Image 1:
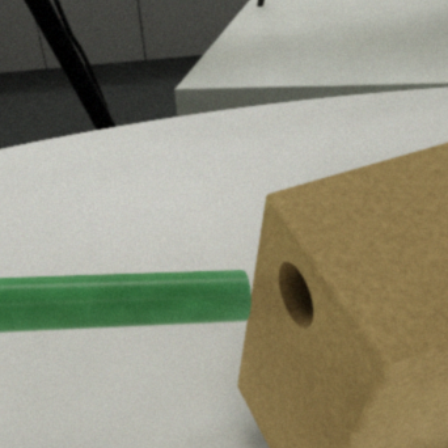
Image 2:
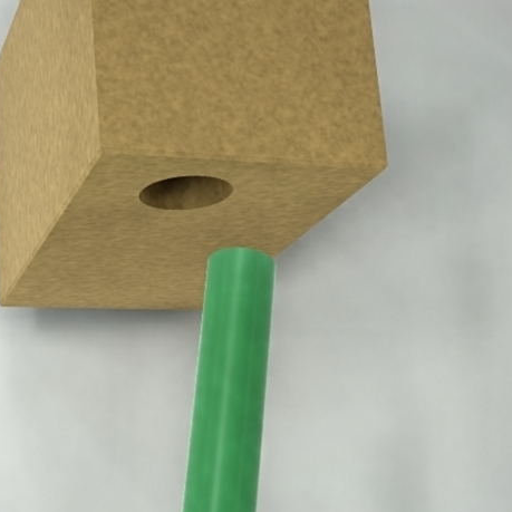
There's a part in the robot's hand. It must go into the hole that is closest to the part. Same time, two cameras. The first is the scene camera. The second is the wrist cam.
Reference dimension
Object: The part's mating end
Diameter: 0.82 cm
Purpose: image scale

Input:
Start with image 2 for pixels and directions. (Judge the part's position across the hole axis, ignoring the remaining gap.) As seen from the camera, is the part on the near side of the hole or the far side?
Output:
near
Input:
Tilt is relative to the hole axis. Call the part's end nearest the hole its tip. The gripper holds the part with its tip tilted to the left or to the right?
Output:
The tip is tilted to the right.
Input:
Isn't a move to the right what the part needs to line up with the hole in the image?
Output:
No
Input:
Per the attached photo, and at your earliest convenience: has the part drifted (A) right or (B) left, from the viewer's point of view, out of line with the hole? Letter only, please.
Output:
A
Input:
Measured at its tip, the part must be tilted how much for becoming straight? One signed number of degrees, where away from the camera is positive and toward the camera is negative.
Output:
-11°
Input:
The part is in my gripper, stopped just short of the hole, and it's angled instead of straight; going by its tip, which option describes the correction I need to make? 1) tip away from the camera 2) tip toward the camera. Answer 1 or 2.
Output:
2
